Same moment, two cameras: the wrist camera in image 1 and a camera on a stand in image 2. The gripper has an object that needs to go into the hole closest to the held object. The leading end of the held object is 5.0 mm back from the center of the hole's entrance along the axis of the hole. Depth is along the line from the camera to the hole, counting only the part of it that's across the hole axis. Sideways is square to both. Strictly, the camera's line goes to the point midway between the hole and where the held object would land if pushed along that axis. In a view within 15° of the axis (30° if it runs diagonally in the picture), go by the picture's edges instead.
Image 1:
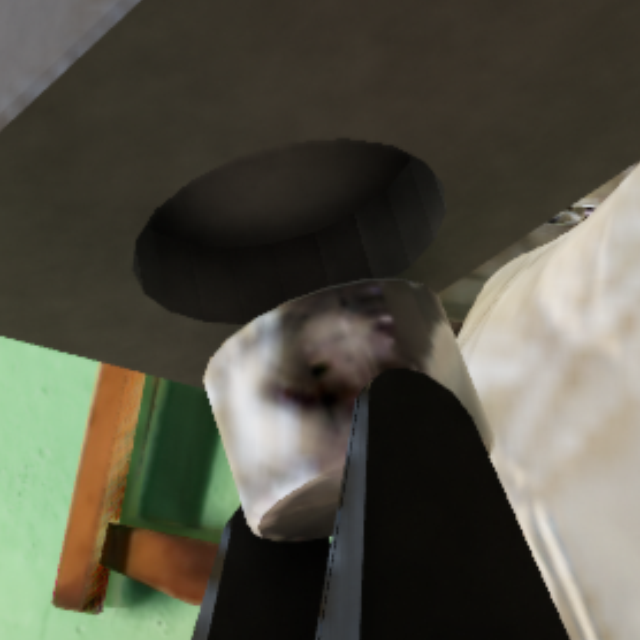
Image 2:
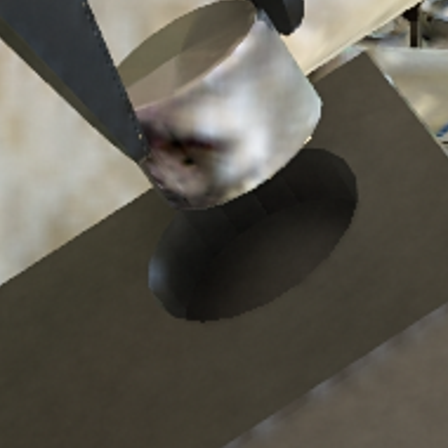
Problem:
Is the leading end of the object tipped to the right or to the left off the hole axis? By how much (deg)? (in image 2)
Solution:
0 degrees
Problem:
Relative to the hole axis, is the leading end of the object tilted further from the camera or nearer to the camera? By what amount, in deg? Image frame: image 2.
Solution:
8 degrees nearer
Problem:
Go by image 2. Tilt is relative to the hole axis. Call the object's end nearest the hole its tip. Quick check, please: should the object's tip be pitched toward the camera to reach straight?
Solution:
No
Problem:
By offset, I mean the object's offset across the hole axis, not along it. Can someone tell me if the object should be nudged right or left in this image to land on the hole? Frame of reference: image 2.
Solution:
It should be nudged left.
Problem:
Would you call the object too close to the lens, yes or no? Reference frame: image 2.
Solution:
No
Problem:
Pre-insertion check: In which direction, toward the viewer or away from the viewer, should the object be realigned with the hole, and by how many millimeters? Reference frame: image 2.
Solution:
Toward the viewer, 5 mm
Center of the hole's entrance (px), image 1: (291, 239)
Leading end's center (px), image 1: (320, 337)
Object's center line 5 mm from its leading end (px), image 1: (342, 399)
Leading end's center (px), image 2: (243, 151)
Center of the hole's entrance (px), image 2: (251, 231)
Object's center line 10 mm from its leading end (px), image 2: (189, 71)
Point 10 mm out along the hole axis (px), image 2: (201, 158)
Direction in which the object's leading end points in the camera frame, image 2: [0.48, 0.74, 0.47]
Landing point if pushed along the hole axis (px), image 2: (266, 187)
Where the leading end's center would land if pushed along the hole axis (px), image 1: (305, 280)
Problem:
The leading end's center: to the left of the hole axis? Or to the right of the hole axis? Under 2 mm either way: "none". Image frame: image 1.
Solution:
none
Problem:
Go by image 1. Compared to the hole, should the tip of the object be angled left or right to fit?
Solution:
Right.
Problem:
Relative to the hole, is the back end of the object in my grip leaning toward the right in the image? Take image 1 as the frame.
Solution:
Yes
